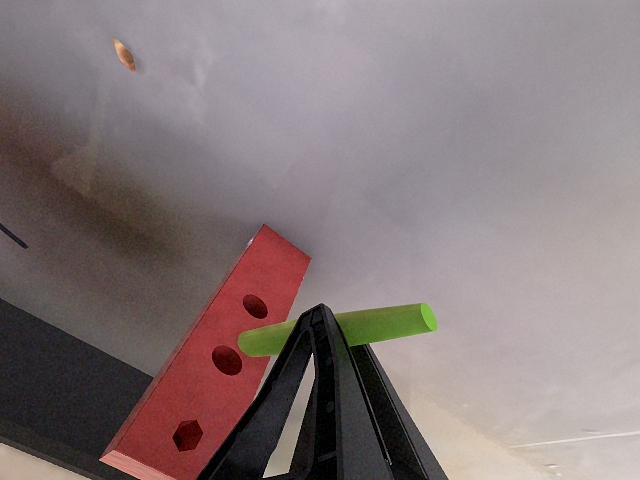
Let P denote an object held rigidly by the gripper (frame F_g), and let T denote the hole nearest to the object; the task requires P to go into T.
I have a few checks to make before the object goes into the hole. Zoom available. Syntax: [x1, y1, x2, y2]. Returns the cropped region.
[180, 300, 290, 410]
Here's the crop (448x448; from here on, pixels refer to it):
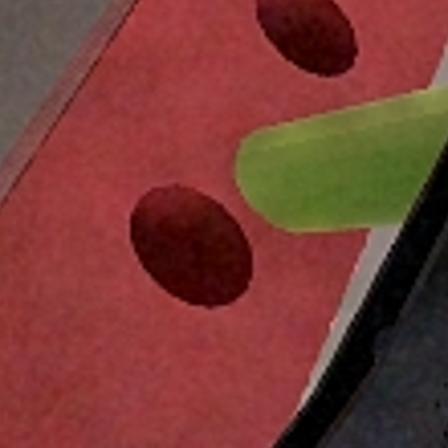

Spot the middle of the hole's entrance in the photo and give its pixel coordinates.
(192, 245)

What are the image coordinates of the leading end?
(268, 183)

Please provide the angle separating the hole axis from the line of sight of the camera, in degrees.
26.2°

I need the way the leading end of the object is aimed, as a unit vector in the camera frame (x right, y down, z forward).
[-0.70, 0.30, 0.65]

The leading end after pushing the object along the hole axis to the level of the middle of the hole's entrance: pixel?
(191, 240)

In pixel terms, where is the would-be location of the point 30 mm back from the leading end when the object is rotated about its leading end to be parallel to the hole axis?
(377, 102)

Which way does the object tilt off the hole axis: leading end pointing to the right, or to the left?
left

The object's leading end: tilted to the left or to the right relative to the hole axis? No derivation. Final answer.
left

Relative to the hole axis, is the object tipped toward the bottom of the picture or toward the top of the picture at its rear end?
down

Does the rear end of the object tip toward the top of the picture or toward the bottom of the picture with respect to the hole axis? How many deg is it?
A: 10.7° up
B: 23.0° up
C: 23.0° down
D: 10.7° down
D
